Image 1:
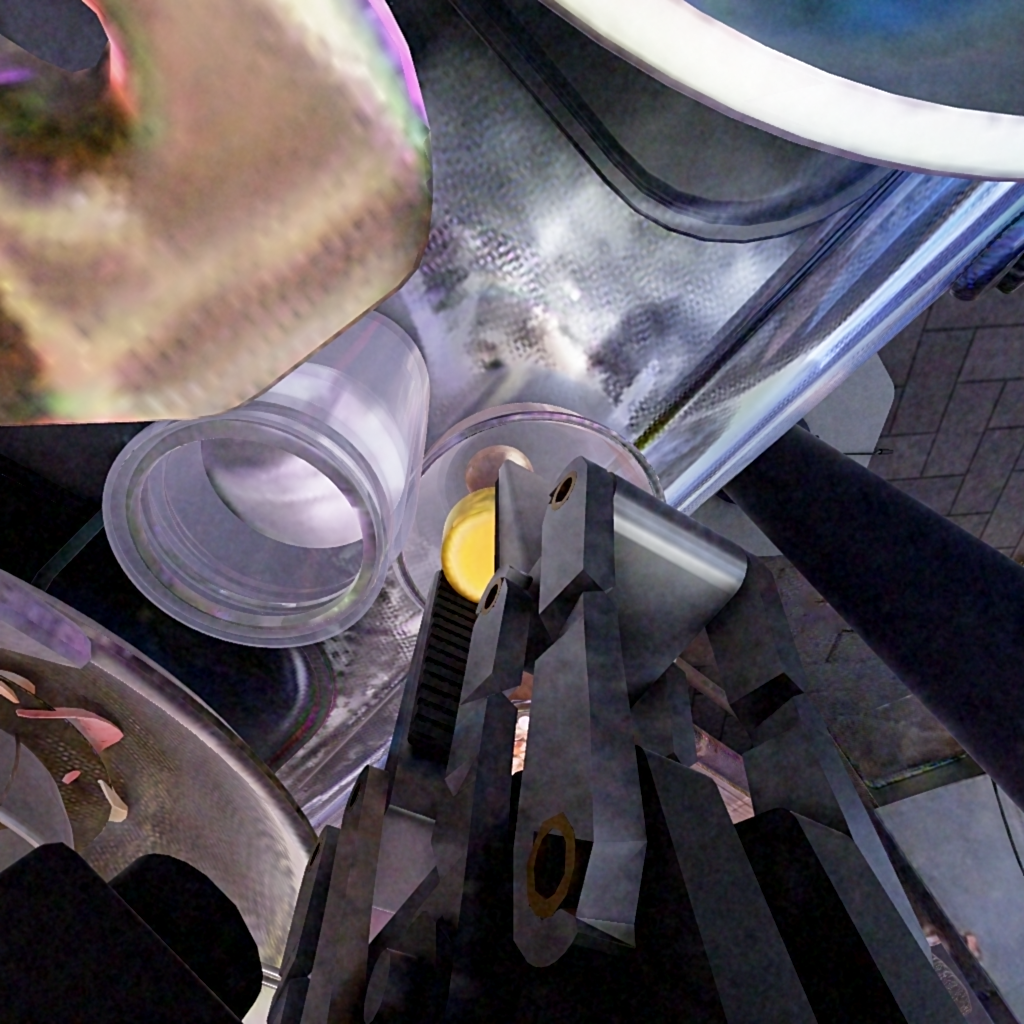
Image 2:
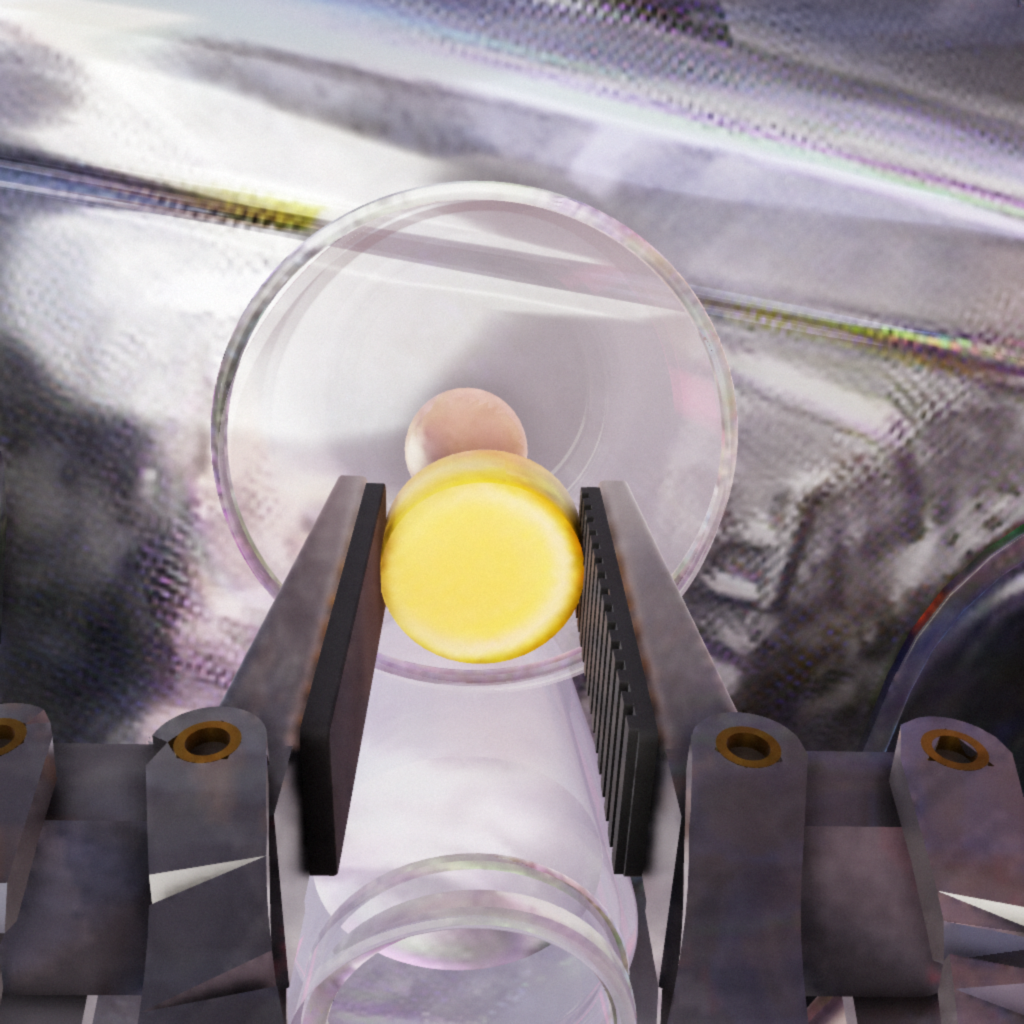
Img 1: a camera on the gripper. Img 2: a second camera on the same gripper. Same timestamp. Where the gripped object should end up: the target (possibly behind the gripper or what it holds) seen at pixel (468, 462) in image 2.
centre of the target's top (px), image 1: (500, 487)
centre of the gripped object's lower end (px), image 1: (495, 535)
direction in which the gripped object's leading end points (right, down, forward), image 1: [-0.08, -0.44, 0.90]
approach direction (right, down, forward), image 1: [-0.07, -0.49, 0.87]
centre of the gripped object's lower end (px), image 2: (482, 537)
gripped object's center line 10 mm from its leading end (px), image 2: (481, 563)
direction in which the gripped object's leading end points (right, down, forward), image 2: [0.00, -0.38, 0.93]
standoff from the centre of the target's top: 31.7 mm
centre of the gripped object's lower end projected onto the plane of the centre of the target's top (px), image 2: (476, 474)
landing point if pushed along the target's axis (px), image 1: (492, 487)
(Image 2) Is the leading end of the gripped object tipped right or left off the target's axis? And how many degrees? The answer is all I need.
right, 3°
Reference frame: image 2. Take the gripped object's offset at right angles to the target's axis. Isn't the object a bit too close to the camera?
No
